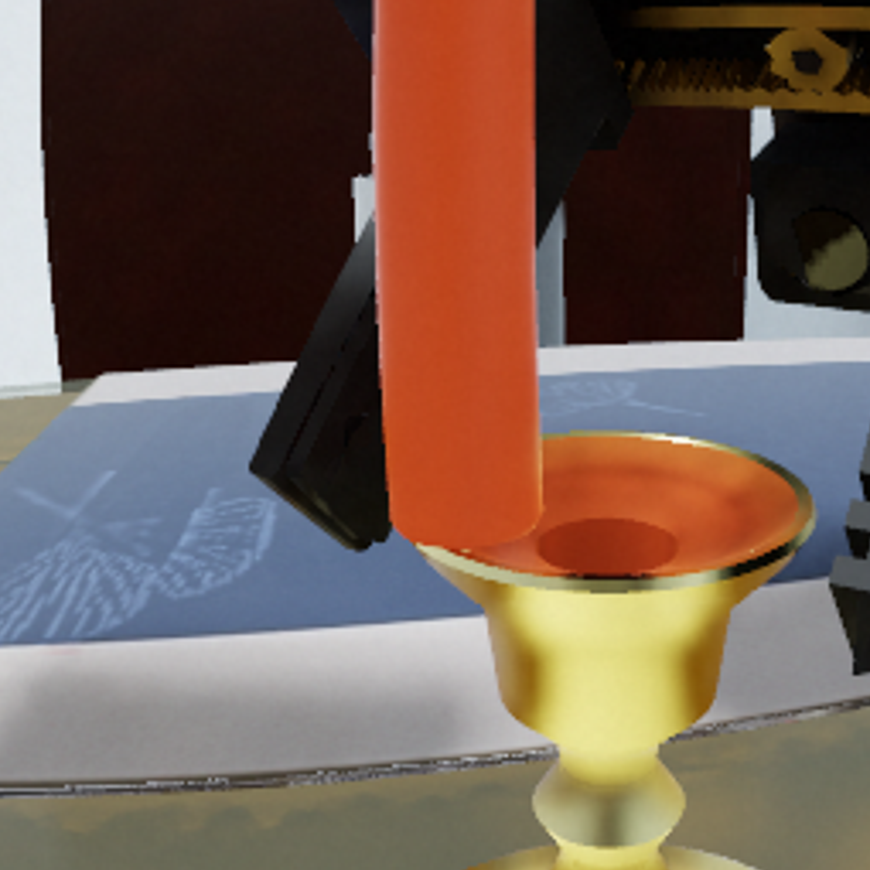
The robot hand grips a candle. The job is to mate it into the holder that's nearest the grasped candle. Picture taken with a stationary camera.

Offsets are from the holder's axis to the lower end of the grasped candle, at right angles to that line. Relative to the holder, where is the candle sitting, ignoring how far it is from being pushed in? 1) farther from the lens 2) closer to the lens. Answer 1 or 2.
2
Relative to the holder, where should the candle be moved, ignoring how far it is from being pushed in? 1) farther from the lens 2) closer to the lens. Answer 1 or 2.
1
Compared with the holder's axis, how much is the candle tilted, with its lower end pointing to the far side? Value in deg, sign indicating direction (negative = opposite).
-4
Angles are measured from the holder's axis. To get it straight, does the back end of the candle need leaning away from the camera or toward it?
Toward the camera
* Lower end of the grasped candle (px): (467, 525)
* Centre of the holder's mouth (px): (607, 490)
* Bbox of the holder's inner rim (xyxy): [425, 435, 790, 568]
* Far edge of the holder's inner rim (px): (596, 435)
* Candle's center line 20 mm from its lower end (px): (455, 257)
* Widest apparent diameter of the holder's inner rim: 364 px
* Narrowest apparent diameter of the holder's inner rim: 133 px
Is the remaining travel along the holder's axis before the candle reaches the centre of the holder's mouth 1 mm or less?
Yes
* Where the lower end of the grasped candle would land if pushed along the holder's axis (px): (467, 532)
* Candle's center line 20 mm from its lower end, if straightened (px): (458, 259)
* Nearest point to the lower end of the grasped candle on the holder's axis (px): (607, 484)
